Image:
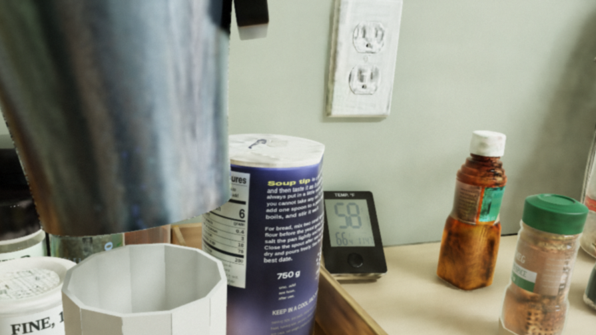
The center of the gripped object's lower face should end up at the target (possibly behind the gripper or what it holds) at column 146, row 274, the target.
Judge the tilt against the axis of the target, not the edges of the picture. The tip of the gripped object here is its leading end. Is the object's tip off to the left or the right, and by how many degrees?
The right, 7.7°
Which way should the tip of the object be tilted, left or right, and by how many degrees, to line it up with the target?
Left, 7.7 degrees
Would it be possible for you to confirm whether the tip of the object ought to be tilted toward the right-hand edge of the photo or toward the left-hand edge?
It ought to be tilted toward the left-hand edge.
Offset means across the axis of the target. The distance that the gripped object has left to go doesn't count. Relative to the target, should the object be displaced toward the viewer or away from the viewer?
Toward the viewer
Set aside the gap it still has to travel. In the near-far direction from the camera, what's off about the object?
It's too far from the camera.
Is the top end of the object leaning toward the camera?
No
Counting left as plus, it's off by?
1 mm
